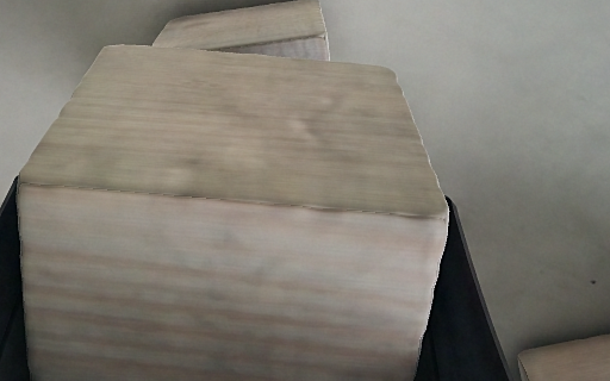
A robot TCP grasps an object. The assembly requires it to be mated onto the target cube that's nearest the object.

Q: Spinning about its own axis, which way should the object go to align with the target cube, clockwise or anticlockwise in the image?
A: It should go anticlockwise.

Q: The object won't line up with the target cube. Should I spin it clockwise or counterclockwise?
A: Spin it 13° counterclockwise.

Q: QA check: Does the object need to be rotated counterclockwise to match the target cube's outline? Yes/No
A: Yes

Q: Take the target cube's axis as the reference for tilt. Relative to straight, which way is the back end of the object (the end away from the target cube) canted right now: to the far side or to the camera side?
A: Far side
